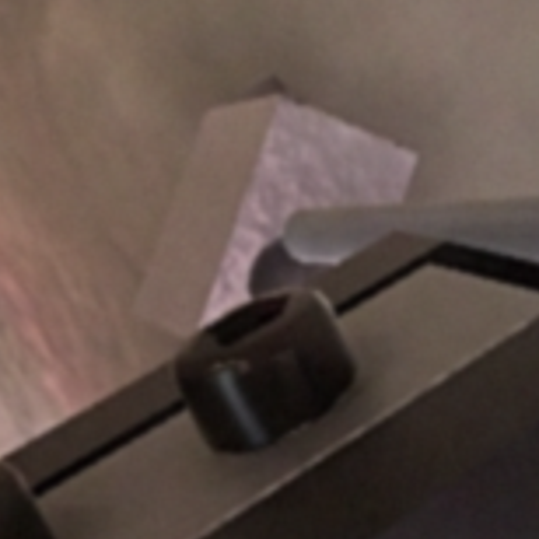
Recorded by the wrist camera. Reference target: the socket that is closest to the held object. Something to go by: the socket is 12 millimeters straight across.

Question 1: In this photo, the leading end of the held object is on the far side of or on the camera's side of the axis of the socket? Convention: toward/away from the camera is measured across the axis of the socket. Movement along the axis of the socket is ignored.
camera's side
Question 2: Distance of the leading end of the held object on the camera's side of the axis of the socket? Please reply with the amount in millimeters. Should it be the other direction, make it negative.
5.9
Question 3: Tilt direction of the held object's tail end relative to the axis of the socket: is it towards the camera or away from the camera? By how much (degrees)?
6° away
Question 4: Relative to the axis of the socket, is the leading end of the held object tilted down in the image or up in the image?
down
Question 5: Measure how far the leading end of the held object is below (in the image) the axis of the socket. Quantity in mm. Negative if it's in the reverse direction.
-5.8
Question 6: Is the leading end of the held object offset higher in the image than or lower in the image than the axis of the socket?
higher
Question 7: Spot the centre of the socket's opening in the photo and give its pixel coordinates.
(292, 282)
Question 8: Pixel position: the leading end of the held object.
(301, 234)
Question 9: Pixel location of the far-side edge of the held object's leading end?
(324, 239)
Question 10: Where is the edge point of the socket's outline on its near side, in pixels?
(248, 275)
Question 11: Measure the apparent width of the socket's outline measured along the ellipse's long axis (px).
95
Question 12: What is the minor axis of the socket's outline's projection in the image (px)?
86
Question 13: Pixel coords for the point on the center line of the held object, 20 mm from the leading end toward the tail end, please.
(398, 233)
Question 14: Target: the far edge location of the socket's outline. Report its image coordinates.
(335, 289)
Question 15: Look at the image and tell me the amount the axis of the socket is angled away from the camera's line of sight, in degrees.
21
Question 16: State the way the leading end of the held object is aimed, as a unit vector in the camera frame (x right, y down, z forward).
[-0.54, 0.09, 0.84]
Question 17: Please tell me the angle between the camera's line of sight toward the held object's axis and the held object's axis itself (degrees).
28
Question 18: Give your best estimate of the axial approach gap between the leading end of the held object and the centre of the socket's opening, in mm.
15.1
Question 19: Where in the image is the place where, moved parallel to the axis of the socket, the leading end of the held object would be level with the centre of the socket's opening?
(257, 229)
